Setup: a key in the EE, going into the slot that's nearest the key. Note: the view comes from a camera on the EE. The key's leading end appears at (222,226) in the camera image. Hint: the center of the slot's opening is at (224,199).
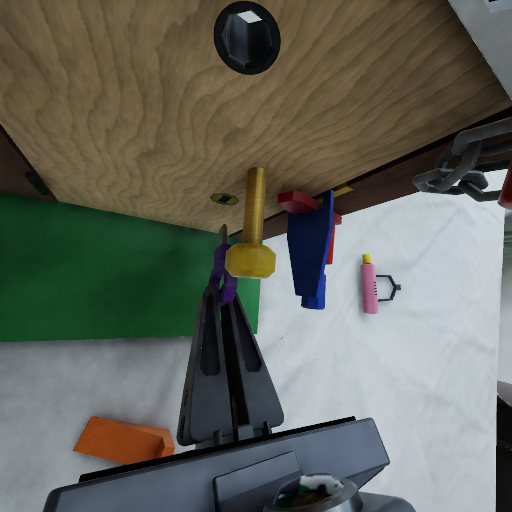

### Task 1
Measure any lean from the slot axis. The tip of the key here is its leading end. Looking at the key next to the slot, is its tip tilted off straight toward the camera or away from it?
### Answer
Its tip is tilted off away from the camera.
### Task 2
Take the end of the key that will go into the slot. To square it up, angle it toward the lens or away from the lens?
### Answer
Toward the lens
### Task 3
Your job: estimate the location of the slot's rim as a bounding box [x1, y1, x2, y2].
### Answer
[218, 195, 231, 202]
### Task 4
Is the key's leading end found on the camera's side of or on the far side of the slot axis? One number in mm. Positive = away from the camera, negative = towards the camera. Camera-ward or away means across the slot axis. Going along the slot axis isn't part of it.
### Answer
-7.1
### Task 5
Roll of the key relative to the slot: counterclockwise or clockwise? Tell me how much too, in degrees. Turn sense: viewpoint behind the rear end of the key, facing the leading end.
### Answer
Unclear from this view: probably between 8° clockwise and 26° counterclockwise. I'd look again from closer, or from another side.
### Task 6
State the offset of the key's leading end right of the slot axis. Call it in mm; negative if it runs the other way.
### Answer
+0.9
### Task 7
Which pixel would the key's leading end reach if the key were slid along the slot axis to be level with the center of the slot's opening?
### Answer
(226,195)
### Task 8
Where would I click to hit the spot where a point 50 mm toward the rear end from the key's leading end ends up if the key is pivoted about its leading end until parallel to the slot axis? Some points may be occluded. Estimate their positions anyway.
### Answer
(214,305)
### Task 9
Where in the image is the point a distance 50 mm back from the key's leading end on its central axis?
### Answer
(220,304)
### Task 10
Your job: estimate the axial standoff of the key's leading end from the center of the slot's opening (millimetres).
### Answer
21.2 mm
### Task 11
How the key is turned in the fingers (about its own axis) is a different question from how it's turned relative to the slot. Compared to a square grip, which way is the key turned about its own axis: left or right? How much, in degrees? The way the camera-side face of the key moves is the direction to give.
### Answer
Can't tell exactly from this view: somewhere between 20° left and 13° right. I'd look again from closer, or from another side.
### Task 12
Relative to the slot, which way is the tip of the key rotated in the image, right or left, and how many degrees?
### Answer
Left, 4 degrees
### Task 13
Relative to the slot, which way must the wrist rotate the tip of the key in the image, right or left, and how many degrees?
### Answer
Right, 4 degrees
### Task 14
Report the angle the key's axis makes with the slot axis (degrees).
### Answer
14°
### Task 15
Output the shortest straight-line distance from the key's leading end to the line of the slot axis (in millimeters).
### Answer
7.2 mm
